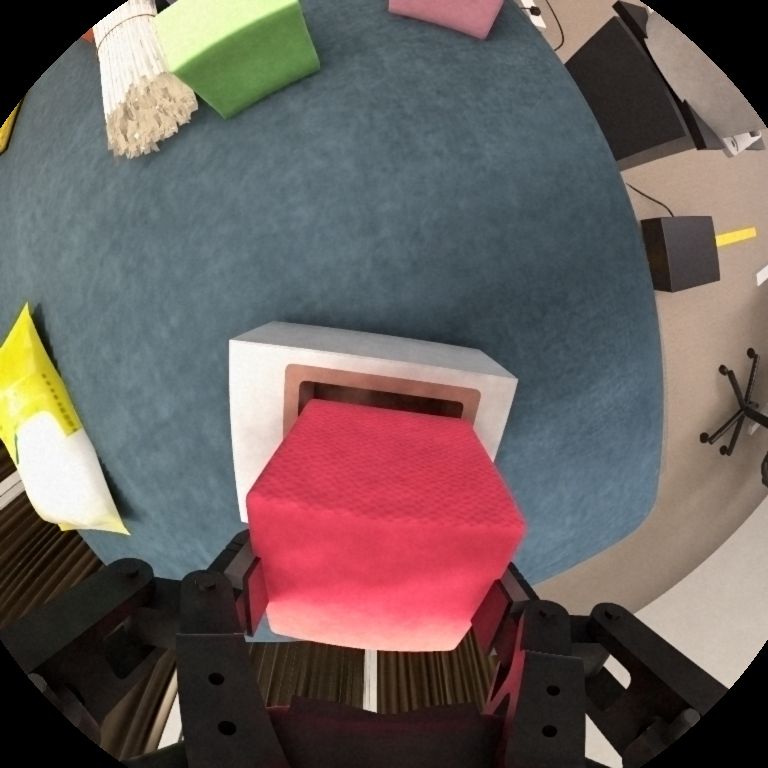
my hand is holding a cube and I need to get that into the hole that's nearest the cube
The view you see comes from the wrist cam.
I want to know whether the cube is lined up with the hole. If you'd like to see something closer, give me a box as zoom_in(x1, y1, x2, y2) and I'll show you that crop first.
zoom_in(150, 330, 520, 700)
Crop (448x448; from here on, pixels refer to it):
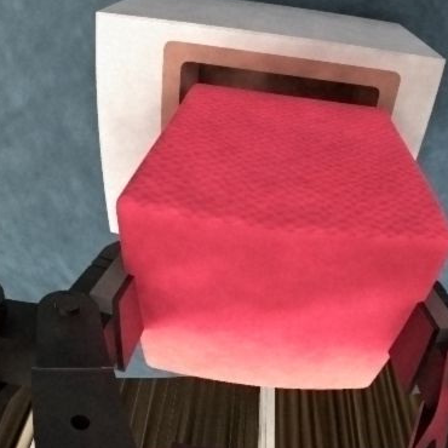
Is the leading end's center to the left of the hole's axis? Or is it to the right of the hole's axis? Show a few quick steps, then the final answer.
Leading end at (278, 177), hole at (269, 162)
Gap along the axis ≈ 1.7 mm
Pushed straight in, it lands at (278, 174)
Its miss has a component of 9.8 px right
Scale that way ≈ 2.6 px/mm
Offset = 9.8 / 2.6 = 3.8 mm
Answer: Right
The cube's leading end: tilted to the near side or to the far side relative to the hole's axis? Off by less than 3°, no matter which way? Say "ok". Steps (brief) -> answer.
If it were straight, the cube would be seen about 35° from end-on
It's seen about 34° from end-on
Its back end leans 35 - 34 = 1° to the near side, so its leading end points to the far side
Answer: ok
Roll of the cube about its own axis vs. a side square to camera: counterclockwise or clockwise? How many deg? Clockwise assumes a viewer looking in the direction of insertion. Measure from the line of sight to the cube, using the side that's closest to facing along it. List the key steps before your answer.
Across its leading end, its midline runs from (189, 164) to (365, 186)
Square to the camera, that would run from (190, 172) to (367, 178)
So it's rolled about 6° clockwise
Answer: Clockwise, 6°
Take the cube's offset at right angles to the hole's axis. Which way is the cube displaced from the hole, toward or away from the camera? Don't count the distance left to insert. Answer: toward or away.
away
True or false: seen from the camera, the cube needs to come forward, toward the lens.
True
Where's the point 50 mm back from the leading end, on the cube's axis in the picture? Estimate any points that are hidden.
(275, 274)
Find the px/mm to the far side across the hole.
2.2
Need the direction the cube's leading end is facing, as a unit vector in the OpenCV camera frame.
[0.01, -0.30, 0.95]
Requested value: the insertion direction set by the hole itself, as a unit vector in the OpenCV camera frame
[-0.01, -0.32, 0.95]
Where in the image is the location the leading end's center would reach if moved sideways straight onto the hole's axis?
(269, 164)
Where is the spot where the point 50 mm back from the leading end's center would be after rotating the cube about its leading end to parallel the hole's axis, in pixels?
(278, 276)
